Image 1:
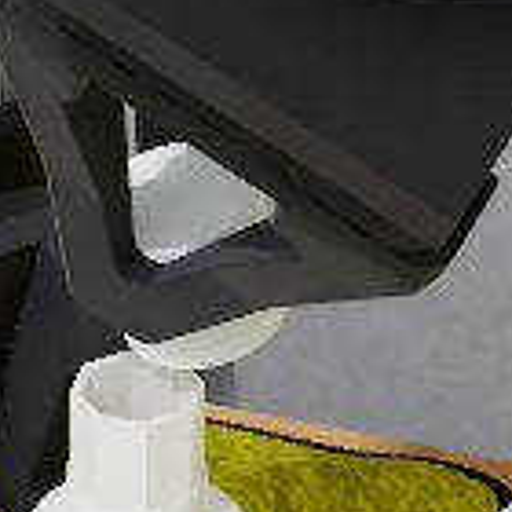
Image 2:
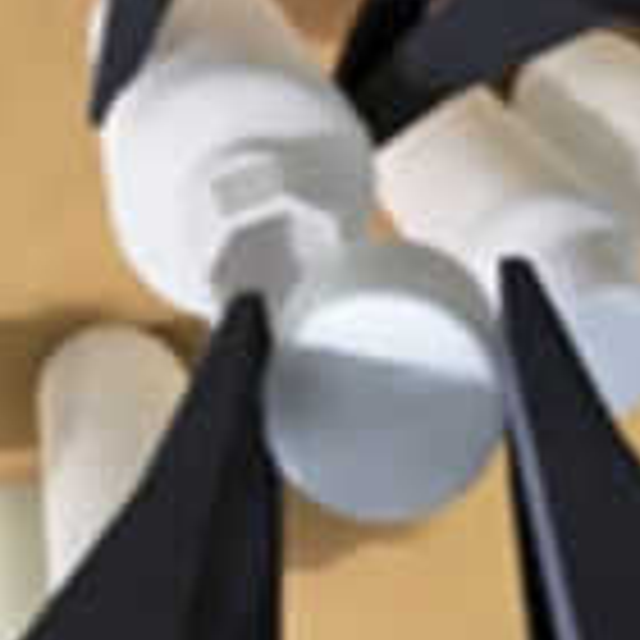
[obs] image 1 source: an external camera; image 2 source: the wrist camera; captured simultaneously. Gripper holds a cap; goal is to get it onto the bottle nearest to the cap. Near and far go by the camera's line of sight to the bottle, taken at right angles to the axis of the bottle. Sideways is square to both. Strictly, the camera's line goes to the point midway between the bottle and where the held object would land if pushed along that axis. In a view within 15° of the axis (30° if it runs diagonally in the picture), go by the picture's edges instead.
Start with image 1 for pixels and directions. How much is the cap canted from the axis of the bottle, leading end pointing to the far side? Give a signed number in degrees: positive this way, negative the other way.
9
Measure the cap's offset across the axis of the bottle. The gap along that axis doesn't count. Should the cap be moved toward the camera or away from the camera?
toward the camera
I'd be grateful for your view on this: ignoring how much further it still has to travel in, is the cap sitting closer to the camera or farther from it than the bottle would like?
farther
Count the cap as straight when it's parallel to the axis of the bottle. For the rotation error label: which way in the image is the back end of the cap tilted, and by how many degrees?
Left, 13°
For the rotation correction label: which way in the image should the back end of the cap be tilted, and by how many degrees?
Right, 13°
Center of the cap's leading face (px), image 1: (206, 311)
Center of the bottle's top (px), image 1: (137, 387)
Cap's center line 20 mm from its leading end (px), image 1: (176, 210)
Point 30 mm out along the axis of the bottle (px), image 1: (137, 213)
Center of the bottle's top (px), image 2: (281, 278)
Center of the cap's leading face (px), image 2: (390, 342)
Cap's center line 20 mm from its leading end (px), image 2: (384, 404)
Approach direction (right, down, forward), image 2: [-0.25, -0.46, 0.85]
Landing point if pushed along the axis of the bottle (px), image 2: (372, 311)
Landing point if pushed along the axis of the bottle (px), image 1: (206, 362)
